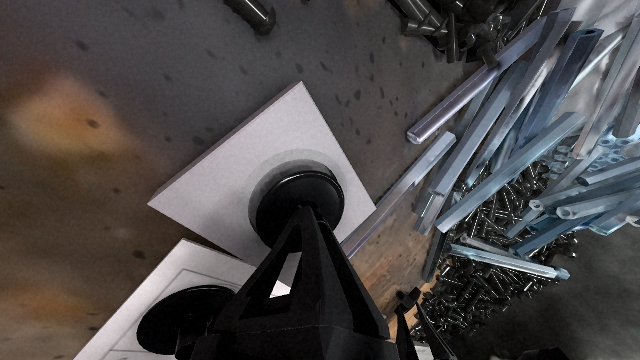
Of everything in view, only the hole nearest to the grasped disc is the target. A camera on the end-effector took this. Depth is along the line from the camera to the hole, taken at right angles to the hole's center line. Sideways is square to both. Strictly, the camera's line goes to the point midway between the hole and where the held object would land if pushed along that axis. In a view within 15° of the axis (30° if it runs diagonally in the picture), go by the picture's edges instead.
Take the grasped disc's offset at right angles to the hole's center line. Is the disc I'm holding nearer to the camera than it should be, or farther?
It's farther than it should be.
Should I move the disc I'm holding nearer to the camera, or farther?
I should move it nearer.
